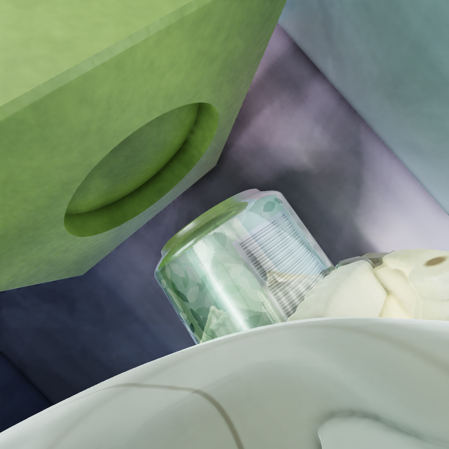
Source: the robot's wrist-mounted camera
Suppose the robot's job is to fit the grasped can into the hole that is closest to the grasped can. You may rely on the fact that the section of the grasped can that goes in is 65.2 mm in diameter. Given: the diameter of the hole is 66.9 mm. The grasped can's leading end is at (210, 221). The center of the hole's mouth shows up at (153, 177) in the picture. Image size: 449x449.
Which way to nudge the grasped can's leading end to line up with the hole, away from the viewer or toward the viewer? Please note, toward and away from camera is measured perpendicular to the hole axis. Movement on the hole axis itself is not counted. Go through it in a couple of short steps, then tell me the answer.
Leading end at (210, 221), hole at (153, 177)
Gap along the axis ≈ 26.8 mm
Pushed straight in, it lands at (170, 177)
Its miss has a component of 11.5 px away from the viewer
Scale that way ≈ 0.73 px/mm
Offset = 11.5 / 0.73 = 15.8 mm
Answer: toward
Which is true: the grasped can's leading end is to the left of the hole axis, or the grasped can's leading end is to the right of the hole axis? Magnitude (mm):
right, 5.1 mm
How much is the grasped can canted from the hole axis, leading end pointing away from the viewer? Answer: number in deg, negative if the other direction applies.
8
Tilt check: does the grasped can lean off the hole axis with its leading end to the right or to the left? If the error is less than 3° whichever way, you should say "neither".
right
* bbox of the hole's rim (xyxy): [64, 103, 218, 236]
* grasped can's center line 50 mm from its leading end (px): (273, 317)
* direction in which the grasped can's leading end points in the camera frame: [-0.55, -0.83, 0.11]
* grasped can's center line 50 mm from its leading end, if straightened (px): (282, 301)
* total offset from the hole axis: 16.7 mm
